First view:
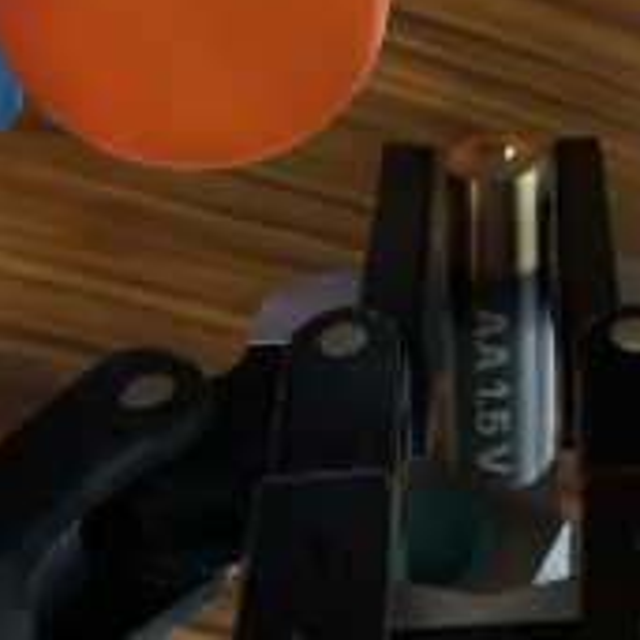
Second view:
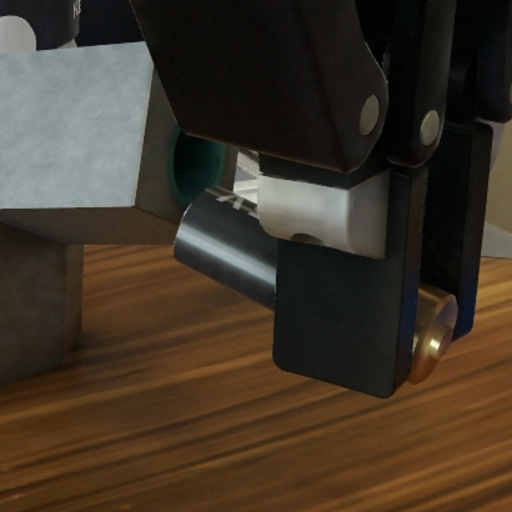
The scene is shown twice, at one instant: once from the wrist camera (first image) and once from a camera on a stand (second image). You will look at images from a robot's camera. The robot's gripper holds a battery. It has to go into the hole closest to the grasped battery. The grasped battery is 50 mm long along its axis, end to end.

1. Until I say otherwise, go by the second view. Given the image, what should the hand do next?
Swing the battery's tail end 23.3° up in the image and 5.6° toward the camera, pivoting on its leading end. Move the battery 11.3 mm up in the image and 8.3 mm away from the camera. Then push it straight in.
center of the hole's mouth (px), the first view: (425, 549)
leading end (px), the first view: (501, 466)
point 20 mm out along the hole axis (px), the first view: (416, 471)
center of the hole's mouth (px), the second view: (197, 157)
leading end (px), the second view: (195, 222)
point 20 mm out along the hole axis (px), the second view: (292, 153)
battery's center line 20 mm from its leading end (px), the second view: (292, 268)
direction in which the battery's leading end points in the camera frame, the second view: [-0.83, -0.41, 0.39]
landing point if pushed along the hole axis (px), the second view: (171, 222)
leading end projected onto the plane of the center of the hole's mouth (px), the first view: (502, 486)
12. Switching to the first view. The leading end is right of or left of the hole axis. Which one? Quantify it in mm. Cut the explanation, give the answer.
right, 11.5 mm
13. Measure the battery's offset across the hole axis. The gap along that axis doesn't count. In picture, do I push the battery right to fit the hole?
No
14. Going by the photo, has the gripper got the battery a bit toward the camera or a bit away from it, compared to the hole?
A bit away from the camera, 8.0 mm.
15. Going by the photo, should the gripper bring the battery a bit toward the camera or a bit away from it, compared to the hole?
A bit toward the camera, 8.0 mm.
